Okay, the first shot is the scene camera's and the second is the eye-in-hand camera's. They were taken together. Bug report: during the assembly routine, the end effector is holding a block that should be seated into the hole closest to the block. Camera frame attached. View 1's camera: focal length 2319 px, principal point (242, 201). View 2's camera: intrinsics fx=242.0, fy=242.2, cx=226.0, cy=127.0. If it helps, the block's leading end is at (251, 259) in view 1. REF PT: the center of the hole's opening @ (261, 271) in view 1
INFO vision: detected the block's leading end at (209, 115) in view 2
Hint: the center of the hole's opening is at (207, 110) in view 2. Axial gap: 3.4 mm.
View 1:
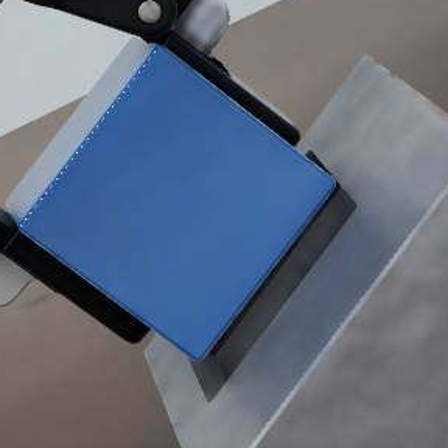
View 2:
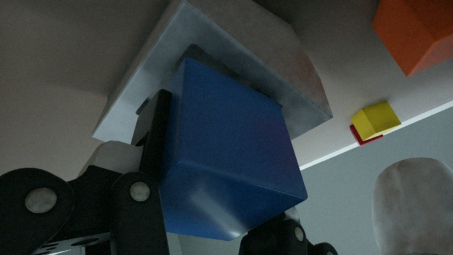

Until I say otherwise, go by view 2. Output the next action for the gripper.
Swing the block's rear end 4.8 degrees left and 3.4 degrees away from the camera, pivoting on its leading end. Turn it 6.4 degrees clockwise, as seen from its rear end. Then guide it straight in.
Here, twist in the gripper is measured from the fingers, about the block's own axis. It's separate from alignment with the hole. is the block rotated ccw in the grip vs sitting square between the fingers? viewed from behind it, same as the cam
yes
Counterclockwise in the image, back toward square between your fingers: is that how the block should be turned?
No
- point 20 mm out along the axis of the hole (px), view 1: (190, 222)
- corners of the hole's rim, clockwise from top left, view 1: (309, 148), (358, 206), (208, 405), (175, 329)
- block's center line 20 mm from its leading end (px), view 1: (181, 205)
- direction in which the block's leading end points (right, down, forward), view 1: [0.78, 0.60, 0.19]
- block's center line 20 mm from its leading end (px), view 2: (209, 148)
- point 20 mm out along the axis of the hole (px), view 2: (204, 143)
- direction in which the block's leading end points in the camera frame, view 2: [-0.07, -0.74, 0.66]
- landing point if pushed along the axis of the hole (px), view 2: (209, 110)
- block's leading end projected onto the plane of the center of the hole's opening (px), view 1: (263, 267)
